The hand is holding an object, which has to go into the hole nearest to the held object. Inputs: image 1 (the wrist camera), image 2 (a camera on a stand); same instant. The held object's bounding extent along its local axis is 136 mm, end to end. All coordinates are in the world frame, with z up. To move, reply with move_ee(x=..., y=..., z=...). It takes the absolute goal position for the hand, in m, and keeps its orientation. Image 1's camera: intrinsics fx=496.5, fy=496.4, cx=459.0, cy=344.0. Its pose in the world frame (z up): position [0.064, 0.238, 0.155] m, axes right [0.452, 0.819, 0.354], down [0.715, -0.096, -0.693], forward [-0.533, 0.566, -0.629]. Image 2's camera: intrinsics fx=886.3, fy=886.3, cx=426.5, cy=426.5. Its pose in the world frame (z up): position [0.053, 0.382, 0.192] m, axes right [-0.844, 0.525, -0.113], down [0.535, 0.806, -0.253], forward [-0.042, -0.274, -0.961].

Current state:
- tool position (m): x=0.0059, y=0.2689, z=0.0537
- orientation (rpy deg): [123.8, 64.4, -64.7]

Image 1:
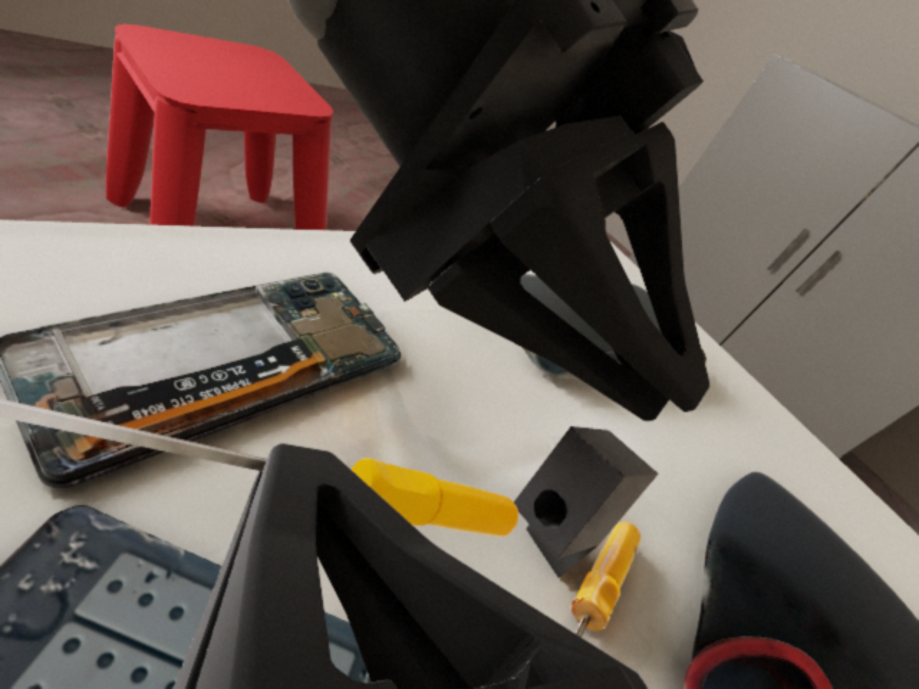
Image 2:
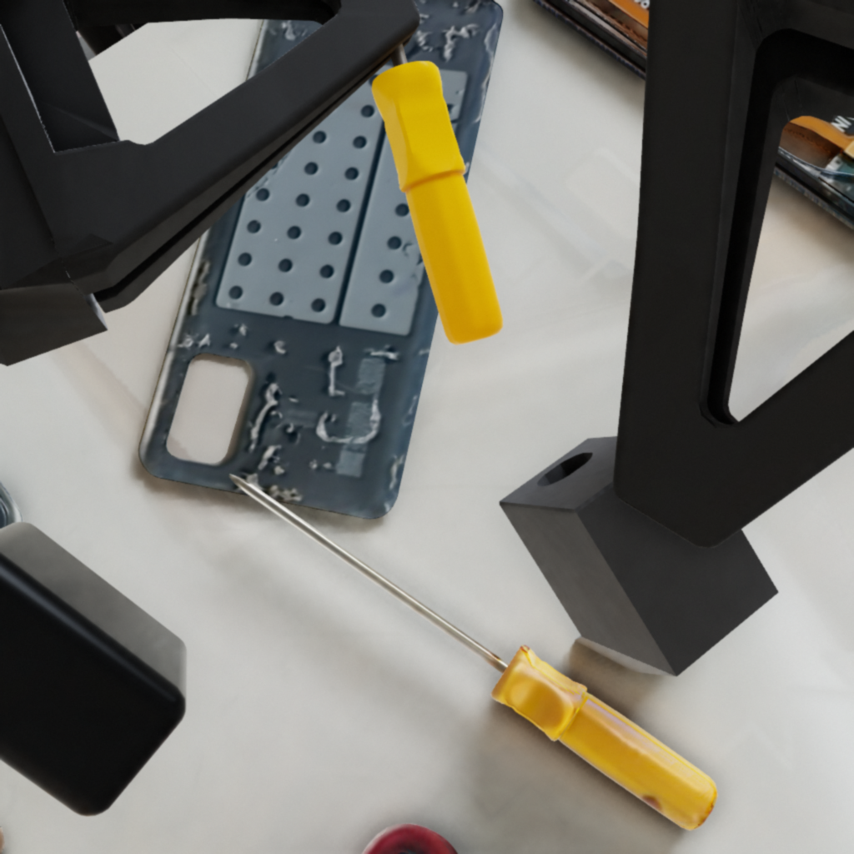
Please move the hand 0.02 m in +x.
move_ee(x=0.0259, y=0.2689, z=0.0537)
